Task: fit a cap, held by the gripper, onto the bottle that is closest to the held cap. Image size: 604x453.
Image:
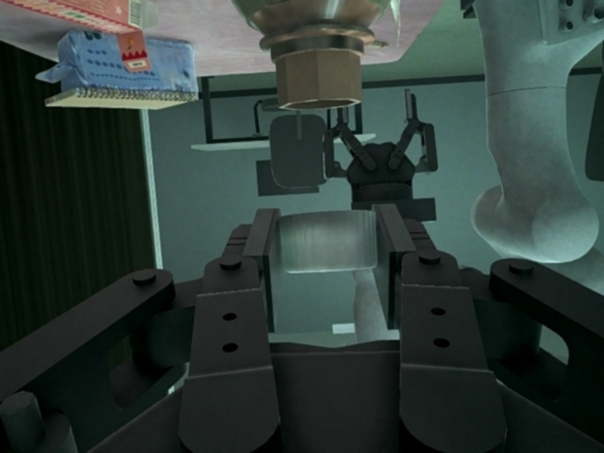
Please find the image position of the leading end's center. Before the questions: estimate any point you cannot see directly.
(327, 214)
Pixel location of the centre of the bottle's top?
(320, 104)
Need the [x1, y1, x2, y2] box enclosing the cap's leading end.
[279, 209, 375, 219]
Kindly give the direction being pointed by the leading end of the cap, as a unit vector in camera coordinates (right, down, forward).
[-0.05, -1.00, 0.06]
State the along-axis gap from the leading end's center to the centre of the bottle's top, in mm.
31.7 mm
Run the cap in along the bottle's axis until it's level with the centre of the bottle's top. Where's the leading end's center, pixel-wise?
(321, 106)
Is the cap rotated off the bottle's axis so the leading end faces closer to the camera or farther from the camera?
Farther
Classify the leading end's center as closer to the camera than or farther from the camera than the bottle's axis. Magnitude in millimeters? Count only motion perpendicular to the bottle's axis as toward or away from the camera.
Unclear from this view: somewhere between 1.0 mm farther and 12.0 mm farther. I'd look again from closer, or from another side.
